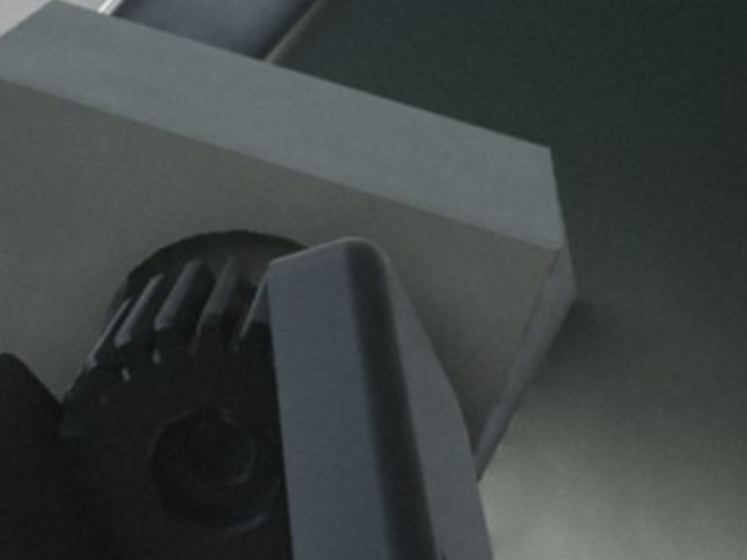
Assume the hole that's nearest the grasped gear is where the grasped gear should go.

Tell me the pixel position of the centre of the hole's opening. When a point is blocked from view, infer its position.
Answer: (246, 370)
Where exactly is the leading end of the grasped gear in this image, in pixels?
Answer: (241, 394)
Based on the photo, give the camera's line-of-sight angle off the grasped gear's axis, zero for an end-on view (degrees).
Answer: 27°
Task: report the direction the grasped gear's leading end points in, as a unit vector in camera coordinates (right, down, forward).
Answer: [0.18, -0.29, 0.94]
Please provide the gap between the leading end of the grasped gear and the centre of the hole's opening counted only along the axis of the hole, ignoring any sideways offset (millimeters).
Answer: 6.1 mm
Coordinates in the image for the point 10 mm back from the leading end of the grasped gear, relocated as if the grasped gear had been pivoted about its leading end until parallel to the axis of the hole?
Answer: (214, 470)
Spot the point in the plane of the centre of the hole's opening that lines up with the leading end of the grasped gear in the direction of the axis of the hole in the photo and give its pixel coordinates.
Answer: (255, 354)
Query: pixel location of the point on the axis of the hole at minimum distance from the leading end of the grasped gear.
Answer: (231, 410)
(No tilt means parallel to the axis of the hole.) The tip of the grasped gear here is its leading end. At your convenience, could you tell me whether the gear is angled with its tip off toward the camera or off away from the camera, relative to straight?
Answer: Away
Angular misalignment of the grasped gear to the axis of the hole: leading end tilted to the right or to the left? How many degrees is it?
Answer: 0°
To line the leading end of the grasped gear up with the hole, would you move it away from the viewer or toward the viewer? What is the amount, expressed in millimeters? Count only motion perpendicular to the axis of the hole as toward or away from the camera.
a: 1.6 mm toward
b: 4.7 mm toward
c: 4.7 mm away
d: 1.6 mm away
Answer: d
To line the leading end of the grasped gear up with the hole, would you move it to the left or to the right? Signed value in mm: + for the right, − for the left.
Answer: -0.3
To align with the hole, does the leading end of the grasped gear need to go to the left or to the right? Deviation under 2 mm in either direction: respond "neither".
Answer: neither
